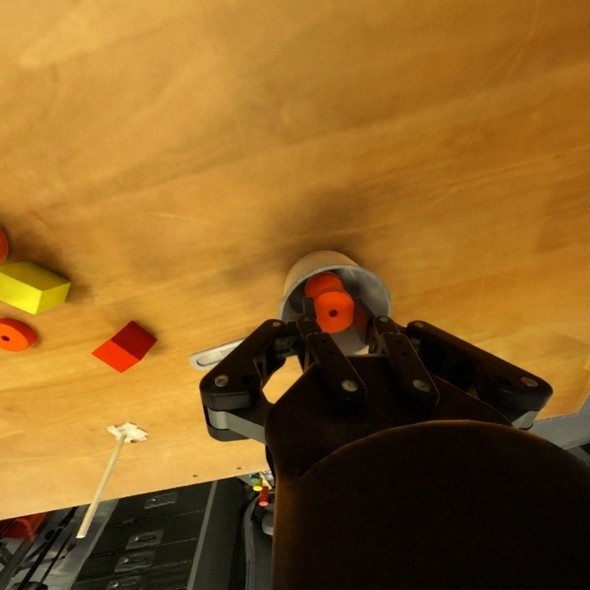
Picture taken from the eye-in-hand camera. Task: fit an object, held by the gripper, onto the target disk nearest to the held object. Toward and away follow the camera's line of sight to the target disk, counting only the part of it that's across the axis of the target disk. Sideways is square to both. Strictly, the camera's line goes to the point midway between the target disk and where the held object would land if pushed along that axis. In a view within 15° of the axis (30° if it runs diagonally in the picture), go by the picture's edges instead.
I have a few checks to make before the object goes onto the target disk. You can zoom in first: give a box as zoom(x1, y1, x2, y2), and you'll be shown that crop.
zoom(290, 260, 390, 360)
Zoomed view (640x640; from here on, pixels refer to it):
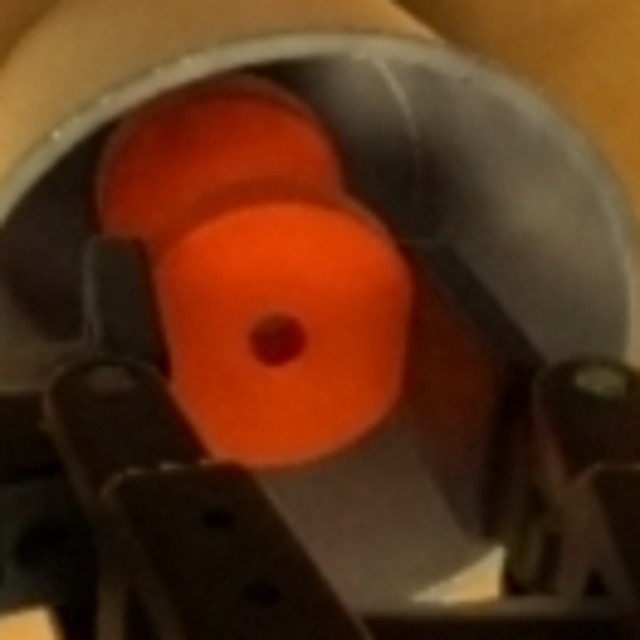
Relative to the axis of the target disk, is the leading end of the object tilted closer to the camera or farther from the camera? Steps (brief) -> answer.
Leading end at (262,305)
10 mm back along its center line: (276,340)
If it were straight, that would be at (278,346)
The difference has a component of 6.5 px closer to the camera
At about 6.68 px/mm, that's 6.5 / 6.68 = 1.0 mm
Its tail end leans asin(1.0 / 10) = 6° that way, so its leading end points farther from the camera
Answer: farther
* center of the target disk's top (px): (224,209)
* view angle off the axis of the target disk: 29°
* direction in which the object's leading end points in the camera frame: [-0.02, -0.37, 0.93]
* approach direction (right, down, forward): [-0.05, -0.46, 0.89]
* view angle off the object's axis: 28°
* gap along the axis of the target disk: 28.7 mm
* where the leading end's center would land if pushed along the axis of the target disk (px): (223,208)
